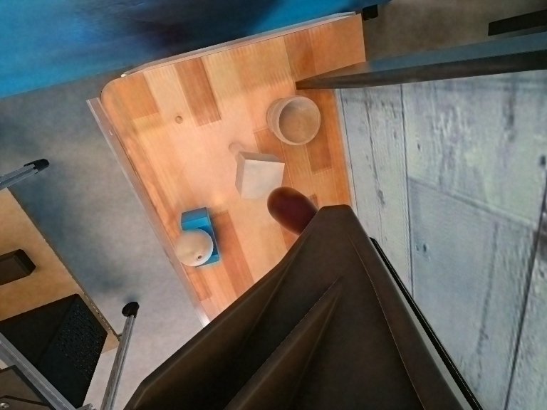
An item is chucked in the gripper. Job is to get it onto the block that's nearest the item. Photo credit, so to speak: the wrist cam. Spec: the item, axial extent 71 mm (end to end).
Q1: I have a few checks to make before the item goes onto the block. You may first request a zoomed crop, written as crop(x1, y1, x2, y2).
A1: crop(200, 110, 330, 240)
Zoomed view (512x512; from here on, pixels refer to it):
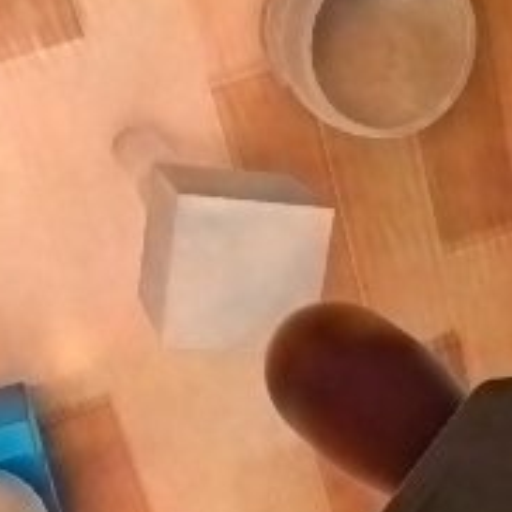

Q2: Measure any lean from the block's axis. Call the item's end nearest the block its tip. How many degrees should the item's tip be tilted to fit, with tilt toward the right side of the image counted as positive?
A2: 4°

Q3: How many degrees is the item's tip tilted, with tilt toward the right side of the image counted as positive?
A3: -4°

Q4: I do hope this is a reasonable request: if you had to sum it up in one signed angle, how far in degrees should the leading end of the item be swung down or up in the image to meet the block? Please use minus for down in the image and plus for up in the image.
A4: +3°

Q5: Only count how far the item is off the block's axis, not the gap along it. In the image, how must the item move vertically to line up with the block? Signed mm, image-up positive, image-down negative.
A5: -3 mm

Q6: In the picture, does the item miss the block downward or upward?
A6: It misses upward in the picture.

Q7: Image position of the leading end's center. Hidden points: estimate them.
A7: [317, 356]

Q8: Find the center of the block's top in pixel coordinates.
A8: [248, 277]

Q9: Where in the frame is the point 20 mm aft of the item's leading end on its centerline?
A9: [375, 404]

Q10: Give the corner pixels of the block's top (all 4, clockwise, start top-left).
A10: [177, 192], [336, 207], [312, 355], [159, 347]

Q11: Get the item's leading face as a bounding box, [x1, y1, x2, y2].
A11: [260, 298, 372, 413]

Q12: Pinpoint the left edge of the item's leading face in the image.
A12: [260, 363]

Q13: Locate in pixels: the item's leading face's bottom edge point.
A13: [318, 412]

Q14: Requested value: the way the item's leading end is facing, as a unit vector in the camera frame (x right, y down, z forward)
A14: [-0.33, -0.30, 0.90]

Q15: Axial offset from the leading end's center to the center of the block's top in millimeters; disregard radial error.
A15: 48 mm

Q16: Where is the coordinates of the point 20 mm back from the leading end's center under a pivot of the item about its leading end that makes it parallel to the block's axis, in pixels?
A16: [364, 414]

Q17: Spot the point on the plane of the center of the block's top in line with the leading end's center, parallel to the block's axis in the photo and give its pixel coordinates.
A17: [239, 261]
